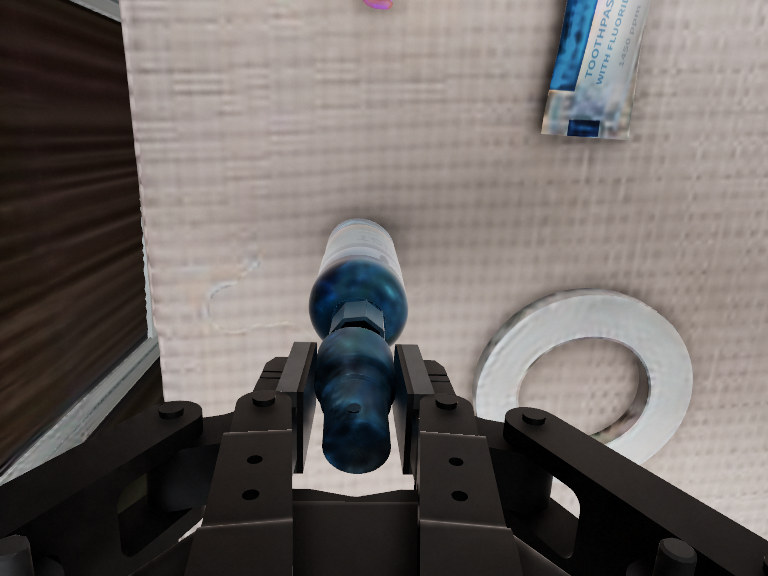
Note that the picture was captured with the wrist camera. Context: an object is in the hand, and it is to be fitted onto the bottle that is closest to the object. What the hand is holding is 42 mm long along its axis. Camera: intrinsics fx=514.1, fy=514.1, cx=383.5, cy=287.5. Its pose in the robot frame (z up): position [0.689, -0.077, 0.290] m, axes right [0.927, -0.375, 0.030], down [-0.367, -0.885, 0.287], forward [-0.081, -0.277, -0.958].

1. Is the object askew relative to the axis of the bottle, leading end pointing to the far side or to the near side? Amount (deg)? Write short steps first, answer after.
If it were straight, the object would be seen about 24° from end-on
It's seen about 32° from end-on
Its back end leans 32 - 24 = 8° to the far side, so its leading end points to the near side
Final answer: 8° to the near side
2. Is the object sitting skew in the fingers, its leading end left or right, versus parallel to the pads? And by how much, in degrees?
0°
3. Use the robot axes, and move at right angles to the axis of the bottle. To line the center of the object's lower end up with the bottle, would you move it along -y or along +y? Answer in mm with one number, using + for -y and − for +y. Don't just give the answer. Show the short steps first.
Move right ≈ 0.4 mm, along [0.90, -0.43, 0.00]
Move to the far side ≈ -4.6 mm, along [-0.43, -0.90, 0.00]
y: 0.4 × -0.43 + -4.6 × -0.9 = 4.0 mm
Final answer: -4.0
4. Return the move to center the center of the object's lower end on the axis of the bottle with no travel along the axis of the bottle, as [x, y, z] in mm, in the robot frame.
[2.4, 3.9, 0.0]
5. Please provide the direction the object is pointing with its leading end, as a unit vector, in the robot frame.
[0.05, 0.12, -0.99]
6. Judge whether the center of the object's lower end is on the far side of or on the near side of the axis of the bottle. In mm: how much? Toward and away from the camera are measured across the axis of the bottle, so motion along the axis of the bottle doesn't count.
4.6 mm to the far side
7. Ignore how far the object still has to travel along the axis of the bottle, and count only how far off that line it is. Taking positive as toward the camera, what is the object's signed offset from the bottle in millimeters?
-4.6 mm
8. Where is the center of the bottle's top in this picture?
(357, 343)
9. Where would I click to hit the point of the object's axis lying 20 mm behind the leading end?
(354, 395)
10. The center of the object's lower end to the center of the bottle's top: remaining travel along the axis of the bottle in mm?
1.6 mm
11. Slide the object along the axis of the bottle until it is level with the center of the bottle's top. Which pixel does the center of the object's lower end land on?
(355, 356)
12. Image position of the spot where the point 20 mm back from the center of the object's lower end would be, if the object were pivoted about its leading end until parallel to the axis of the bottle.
(353, 387)
